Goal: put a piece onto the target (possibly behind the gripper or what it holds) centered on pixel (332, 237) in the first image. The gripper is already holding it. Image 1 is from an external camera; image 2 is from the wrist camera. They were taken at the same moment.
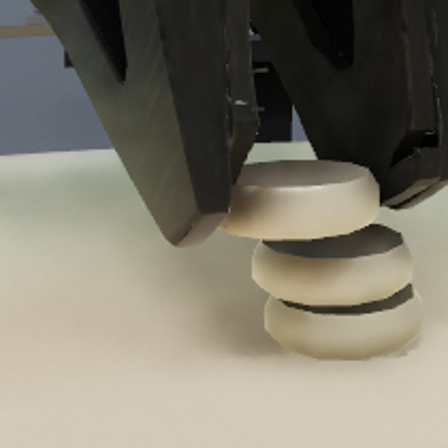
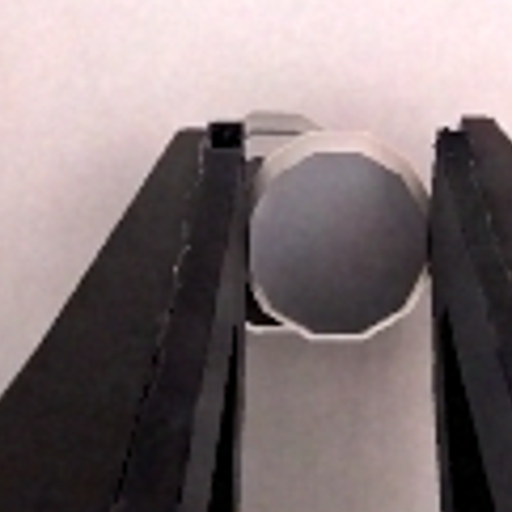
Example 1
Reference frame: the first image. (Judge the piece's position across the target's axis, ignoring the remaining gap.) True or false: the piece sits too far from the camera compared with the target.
False
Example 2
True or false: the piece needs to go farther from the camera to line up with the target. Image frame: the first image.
True
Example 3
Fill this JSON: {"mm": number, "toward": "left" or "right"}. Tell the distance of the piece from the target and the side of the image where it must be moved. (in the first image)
{"mm": 4, "toward": "right"}
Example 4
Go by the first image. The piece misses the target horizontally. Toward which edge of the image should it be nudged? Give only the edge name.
right
